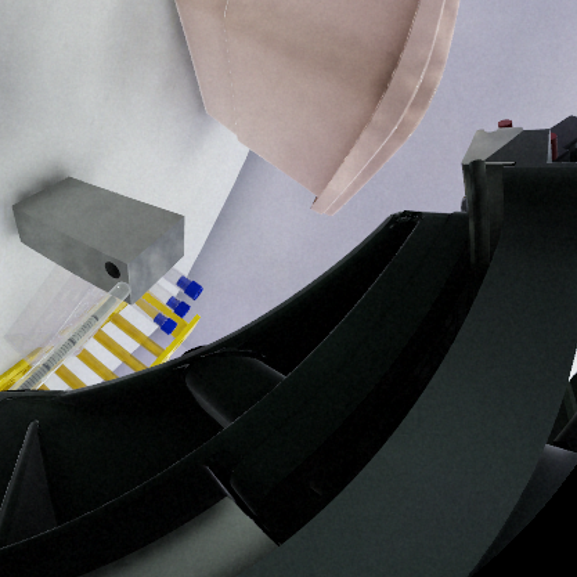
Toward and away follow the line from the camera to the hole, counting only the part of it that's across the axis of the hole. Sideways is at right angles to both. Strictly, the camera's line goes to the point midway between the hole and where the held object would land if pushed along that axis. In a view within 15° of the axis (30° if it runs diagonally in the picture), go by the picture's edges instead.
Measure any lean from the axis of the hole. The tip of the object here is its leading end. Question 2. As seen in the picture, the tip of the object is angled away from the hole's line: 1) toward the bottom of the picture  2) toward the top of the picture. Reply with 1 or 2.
2
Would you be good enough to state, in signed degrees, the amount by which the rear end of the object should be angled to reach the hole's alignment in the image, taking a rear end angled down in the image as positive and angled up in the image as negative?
-4.8°
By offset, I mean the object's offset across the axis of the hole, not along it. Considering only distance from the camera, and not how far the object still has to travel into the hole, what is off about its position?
It is too close to the camera
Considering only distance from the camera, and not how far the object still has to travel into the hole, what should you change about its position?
Move it farther from the camera
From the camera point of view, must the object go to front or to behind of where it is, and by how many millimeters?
To behind, 7 mm
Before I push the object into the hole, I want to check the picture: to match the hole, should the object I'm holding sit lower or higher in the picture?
higher
